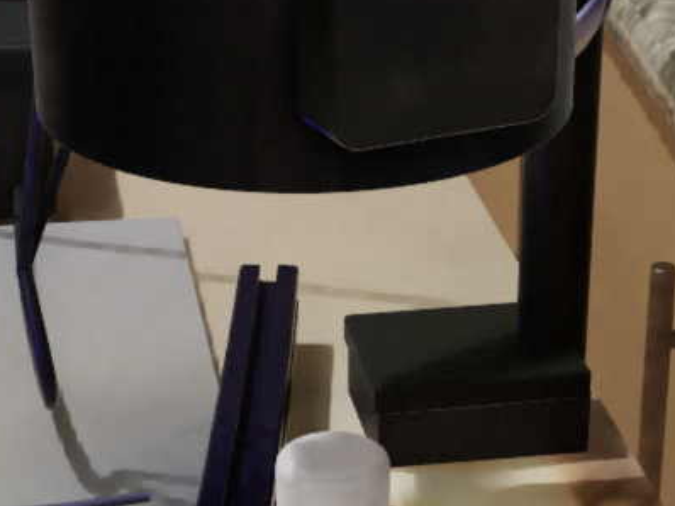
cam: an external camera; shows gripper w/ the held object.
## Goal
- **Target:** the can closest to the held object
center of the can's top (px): [333, 452]
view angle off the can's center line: 62°
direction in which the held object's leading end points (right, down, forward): [-0.02, 0.90, 0.44]
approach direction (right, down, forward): [-0.02, 0.90, 0.43]
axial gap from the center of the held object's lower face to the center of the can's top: 38 mm
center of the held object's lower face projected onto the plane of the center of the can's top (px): [309, 448]
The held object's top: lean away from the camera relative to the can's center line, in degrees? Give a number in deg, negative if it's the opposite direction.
0
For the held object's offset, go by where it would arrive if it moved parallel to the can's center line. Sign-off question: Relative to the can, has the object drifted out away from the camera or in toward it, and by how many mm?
Out away from the camera, 1 mm
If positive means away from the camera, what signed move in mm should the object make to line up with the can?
-1 mm
